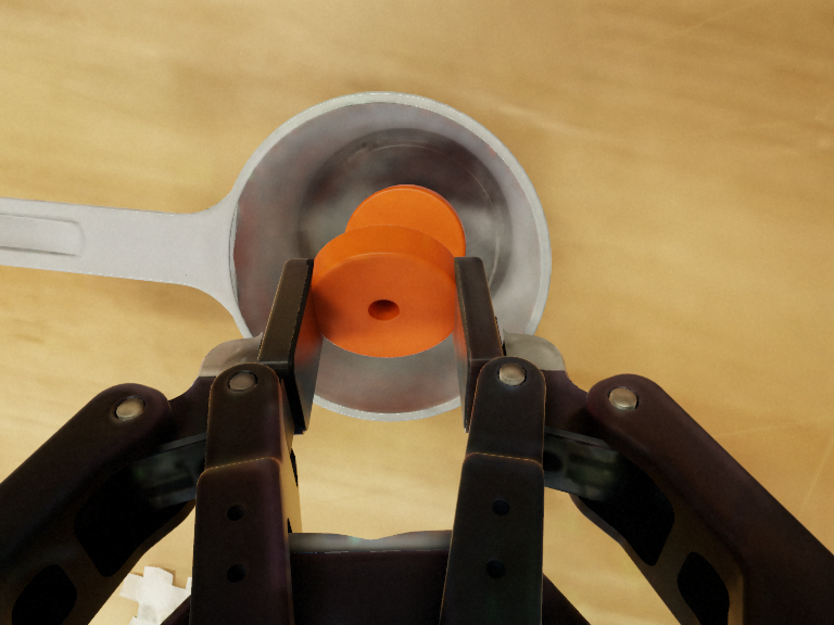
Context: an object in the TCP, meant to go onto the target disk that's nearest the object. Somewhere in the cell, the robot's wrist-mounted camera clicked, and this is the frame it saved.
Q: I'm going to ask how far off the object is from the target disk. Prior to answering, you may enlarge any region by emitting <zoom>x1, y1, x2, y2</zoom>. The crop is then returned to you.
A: <zoom>290, 150, 550, 410</zoom>
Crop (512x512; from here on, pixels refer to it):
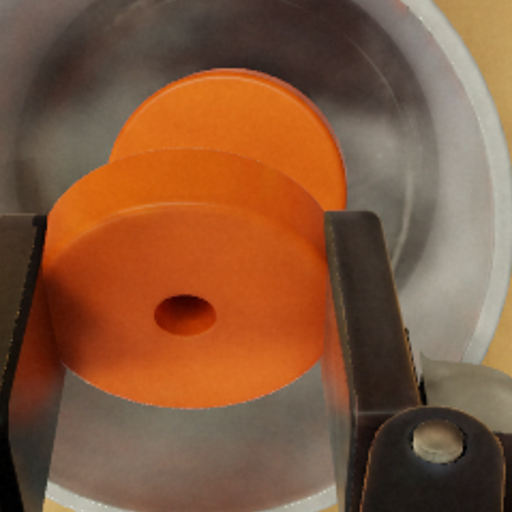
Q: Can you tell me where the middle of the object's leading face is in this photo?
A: [189, 258]
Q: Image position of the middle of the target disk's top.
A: [224, 195]
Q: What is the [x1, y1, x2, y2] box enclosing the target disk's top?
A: [103, 70, 347, 313]
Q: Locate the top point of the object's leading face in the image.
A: [185, 143]
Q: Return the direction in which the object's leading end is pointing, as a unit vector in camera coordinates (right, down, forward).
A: [-0.02, -0.75, 0.66]
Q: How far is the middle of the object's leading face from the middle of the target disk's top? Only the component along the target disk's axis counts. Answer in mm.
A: Hard to tell when looking along the axis: roughly 17 to 37 mm. A side view would help.
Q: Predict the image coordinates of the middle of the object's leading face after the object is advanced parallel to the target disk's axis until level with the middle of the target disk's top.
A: [221, 211]
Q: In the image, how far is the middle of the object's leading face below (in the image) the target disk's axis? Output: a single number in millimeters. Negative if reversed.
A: 2.5
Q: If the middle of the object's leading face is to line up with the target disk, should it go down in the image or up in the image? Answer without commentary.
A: Up
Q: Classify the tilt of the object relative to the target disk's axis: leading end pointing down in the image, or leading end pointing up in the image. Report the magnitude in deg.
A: 34 deg up
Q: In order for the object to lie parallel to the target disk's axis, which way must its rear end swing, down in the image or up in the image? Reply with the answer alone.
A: Up
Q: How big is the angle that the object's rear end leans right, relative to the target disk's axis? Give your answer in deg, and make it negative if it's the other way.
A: 5
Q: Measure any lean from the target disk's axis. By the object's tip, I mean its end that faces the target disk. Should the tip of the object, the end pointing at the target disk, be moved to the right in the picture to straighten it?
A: Yes
